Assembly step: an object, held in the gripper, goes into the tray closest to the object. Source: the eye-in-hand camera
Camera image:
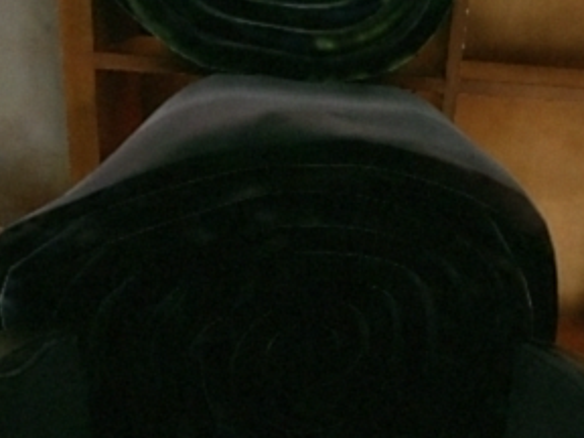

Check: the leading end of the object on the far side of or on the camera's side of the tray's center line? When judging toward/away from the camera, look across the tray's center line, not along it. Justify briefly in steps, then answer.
Leading end at (301, 241), tray at (269, 242)
Gap along the axis ≈ 2.0 mm
Pushed straight in, it lands at (302, 239)
Its miss has a component of 6.6 px towards the camera
Scale that way ≈ 3.7 px/mm
Offset = 6.6 / 3.7 = 1.8 mm
Final answer: camera's side
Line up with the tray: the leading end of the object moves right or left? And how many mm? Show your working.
Leading end at (301, 241), tray at (269, 242)
Gap along the axis ≈ 2.0 mm
Pushed straight in, it lands at (302, 239)
Its miss has a component of 31.6 px right
Scale that way ≈ 3.99 px/mm
Offset = 31.6 / 3.99 = 7.9 mm
Final answer: left, 7.9 mm
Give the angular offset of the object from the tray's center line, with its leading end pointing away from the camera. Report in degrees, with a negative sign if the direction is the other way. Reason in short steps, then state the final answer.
If it were straight, the object would be seen about 21° from end-on
It's seen about 20° from end-on
Its rear end leans 21 - 20 = 1° towards the camera, so its leading end points away from the camera
Final answer: 1
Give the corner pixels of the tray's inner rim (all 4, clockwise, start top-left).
(93, 66), (447, 91), (413, 385), (110, 377)
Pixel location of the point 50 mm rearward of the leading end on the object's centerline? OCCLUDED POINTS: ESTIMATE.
(300, 333)
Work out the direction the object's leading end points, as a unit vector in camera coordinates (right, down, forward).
[-0.09, -0.34, 0.94]
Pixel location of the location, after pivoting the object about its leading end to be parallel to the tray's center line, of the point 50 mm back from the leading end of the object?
(297, 336)
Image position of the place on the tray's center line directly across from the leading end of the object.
(269, 245)
